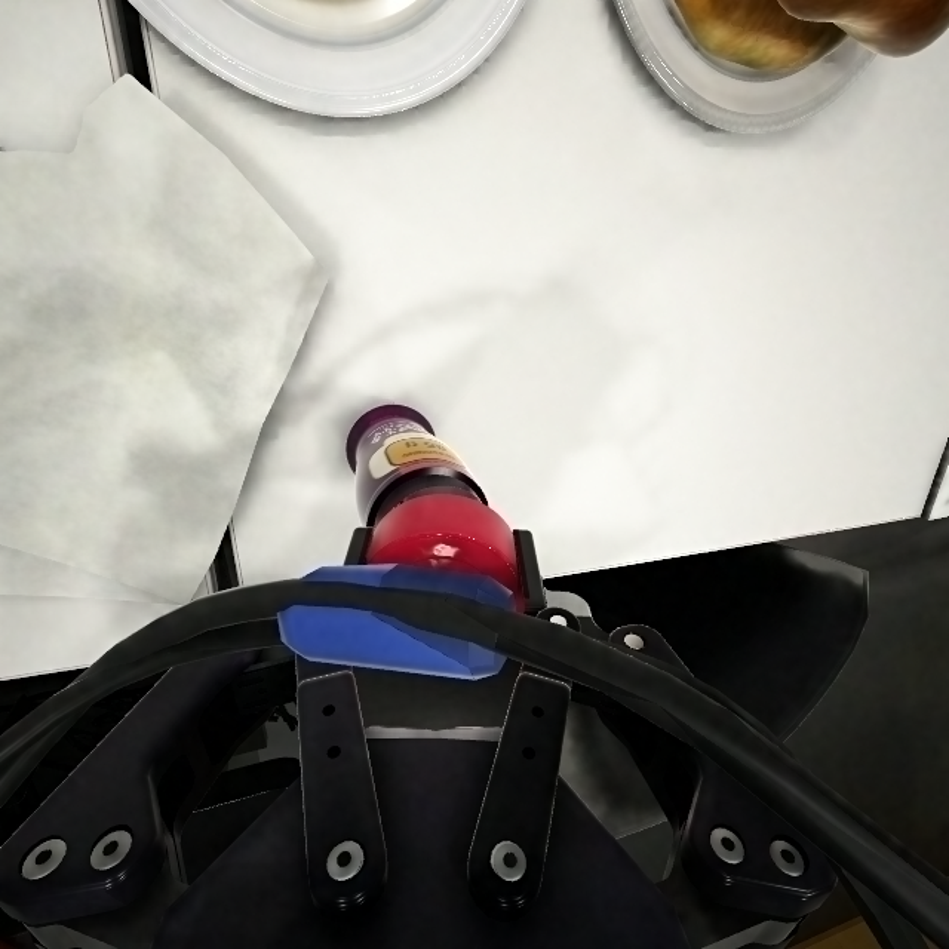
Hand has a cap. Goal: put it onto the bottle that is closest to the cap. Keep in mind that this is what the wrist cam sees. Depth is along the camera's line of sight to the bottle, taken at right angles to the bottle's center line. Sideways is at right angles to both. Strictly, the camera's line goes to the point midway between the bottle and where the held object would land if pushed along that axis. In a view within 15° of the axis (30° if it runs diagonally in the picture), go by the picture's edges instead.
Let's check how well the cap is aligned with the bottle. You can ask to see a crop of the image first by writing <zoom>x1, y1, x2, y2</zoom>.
<zoom>330, 440, 540, 650</zoom>
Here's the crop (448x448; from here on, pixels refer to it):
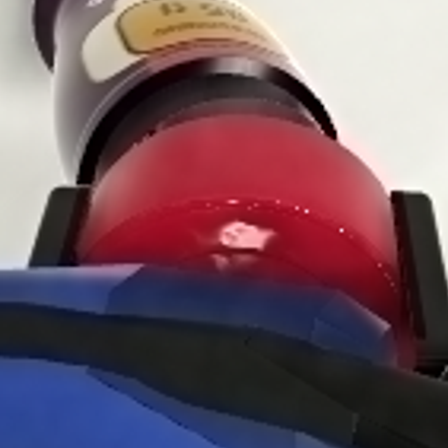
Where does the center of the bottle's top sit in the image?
(228, 214)
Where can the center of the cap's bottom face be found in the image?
(243, 244)
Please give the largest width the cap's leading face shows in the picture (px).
313 px
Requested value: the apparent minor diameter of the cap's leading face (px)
243 px
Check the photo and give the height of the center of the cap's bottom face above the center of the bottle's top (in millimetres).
10 mm
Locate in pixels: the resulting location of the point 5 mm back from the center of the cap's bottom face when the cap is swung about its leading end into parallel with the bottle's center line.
(250, 260)
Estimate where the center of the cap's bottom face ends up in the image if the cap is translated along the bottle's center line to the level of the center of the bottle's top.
(228, 214)
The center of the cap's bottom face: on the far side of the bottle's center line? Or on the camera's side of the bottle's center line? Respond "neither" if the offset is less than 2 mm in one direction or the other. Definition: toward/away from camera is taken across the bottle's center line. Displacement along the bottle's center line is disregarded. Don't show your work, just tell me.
neither
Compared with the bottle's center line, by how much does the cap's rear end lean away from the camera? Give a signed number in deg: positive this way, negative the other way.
2.3
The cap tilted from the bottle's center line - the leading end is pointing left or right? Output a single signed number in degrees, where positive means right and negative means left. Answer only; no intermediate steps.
18.6
